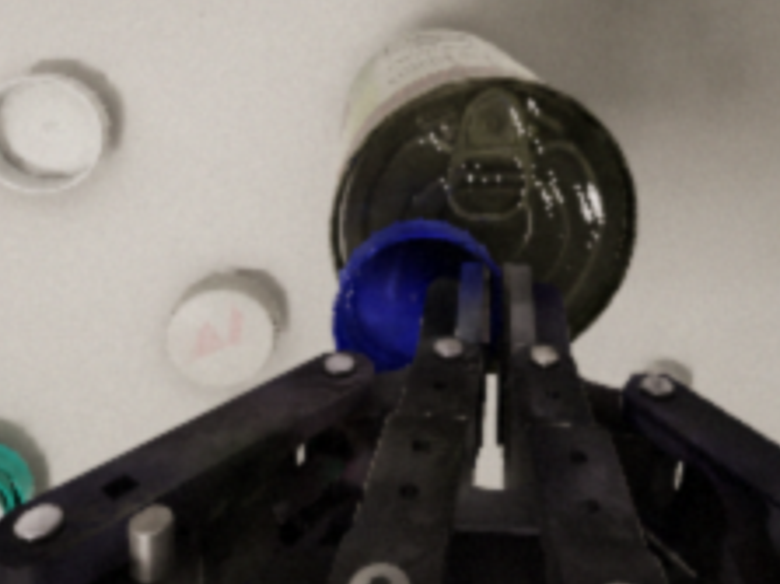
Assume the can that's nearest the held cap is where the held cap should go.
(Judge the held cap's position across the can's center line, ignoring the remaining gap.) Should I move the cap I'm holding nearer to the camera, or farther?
I should move it nearer.
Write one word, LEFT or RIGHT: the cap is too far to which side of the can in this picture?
LEFT
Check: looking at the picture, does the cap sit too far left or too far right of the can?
Too far left
